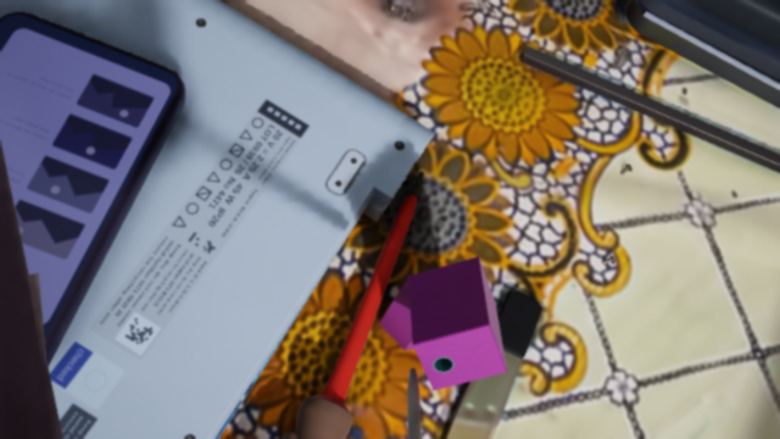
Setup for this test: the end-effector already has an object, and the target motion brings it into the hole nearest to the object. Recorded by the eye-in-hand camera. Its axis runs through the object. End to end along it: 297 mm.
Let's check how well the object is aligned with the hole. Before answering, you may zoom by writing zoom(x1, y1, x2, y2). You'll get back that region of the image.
zoom(370, 299, 510, 439)
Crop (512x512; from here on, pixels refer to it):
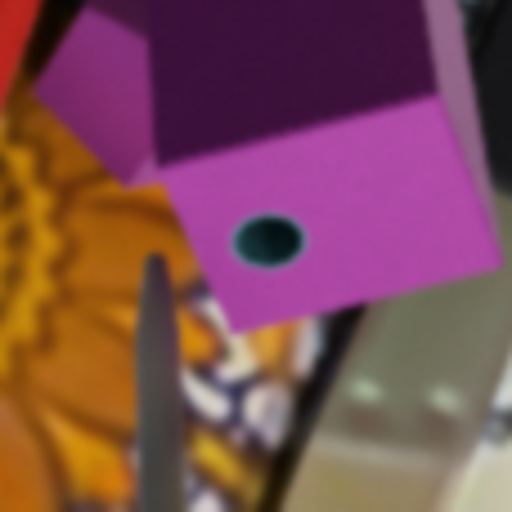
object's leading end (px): (155, 255)
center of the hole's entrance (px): (269, 241)
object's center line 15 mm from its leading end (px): (159, 359)
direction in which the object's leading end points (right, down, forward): [0.00, -0.42, 0.91]
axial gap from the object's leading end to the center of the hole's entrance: 1.0 mm
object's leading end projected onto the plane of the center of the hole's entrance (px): (155, 246)
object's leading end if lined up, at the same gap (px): (269, 249)
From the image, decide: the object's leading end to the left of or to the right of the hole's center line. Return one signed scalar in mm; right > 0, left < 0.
-9.8
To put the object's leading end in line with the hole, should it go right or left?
right
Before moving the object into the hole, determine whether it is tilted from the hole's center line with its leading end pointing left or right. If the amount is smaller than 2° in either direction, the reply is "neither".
neither
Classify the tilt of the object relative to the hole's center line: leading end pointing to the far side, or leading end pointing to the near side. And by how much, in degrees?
10° to the far side
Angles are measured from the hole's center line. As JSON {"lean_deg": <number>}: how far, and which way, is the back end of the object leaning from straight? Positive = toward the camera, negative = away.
{"lean_deg": 10}
